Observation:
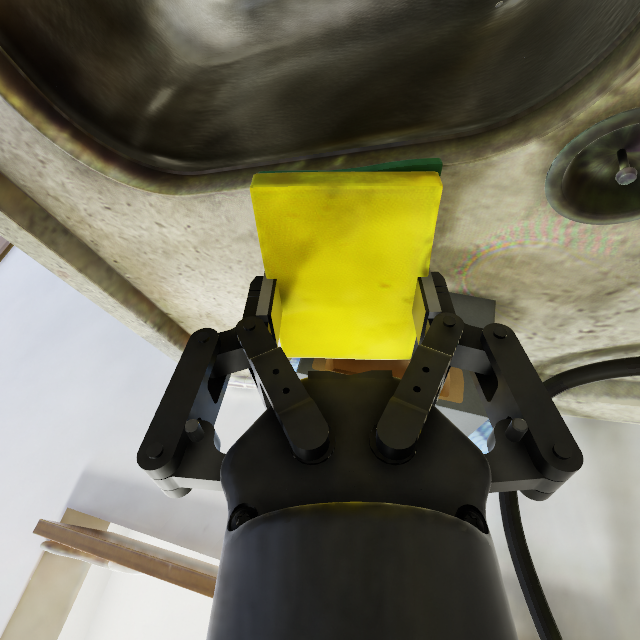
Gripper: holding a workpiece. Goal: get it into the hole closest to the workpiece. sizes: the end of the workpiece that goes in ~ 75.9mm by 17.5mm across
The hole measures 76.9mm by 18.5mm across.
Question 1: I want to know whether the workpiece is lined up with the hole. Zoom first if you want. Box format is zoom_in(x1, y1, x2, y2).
zoom_in(210, 100, 570, 460)
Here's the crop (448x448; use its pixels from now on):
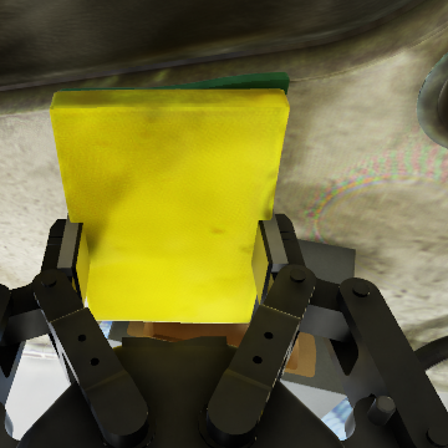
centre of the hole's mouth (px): (220, 336)
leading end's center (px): (169, 310)
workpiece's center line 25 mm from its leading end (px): (169, 275)
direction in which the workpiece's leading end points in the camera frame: [0.05, 0.68, 0.73]
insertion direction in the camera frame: [0.06, 0.50, 0.86]
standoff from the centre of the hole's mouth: 17 mm
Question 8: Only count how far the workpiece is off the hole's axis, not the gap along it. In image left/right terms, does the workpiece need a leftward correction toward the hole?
No
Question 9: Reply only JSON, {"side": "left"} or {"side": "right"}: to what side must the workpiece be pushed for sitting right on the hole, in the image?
{"side": "right"}
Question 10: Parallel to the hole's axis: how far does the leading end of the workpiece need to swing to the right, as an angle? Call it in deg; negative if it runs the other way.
-1
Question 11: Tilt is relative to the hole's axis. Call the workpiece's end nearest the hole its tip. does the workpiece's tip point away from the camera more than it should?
no
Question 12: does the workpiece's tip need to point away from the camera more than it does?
yes
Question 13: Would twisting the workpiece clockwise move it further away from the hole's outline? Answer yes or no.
No
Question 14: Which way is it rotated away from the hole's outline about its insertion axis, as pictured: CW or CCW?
CCW
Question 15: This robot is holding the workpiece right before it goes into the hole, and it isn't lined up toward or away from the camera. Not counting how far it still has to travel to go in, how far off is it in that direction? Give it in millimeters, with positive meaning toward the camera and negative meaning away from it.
-3 mm
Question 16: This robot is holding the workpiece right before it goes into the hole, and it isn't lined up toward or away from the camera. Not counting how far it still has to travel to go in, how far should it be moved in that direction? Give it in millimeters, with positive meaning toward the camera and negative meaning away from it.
+3 mm
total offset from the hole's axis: 26 mm
